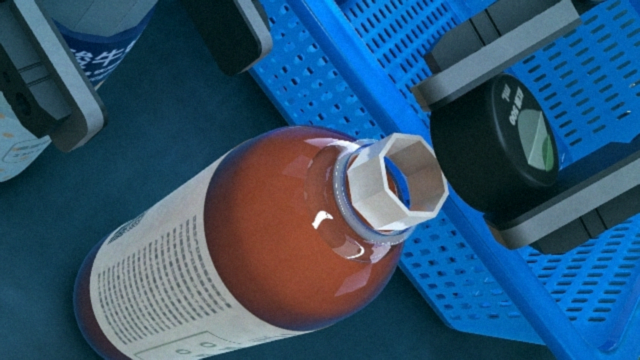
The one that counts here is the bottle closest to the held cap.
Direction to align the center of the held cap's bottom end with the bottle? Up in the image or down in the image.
up
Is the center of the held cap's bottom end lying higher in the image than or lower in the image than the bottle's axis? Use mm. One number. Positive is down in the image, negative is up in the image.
0.8
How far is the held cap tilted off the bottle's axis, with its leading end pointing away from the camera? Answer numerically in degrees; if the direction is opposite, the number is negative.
-12
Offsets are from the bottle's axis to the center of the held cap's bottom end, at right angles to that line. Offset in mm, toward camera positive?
4.0 mm
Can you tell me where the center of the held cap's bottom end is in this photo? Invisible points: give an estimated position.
(466, 154)
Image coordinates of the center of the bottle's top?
(414, 175)
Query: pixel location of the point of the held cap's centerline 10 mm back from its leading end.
(501, 139)
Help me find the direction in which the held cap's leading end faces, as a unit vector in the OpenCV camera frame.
[-0.71, 0.35, 0.61]
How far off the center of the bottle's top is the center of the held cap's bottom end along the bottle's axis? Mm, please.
22.6 mm
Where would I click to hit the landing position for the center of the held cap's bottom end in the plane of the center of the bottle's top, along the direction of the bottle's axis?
(406, 182)
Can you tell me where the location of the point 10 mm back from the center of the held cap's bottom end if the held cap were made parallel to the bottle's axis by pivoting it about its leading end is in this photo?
(497, 141)
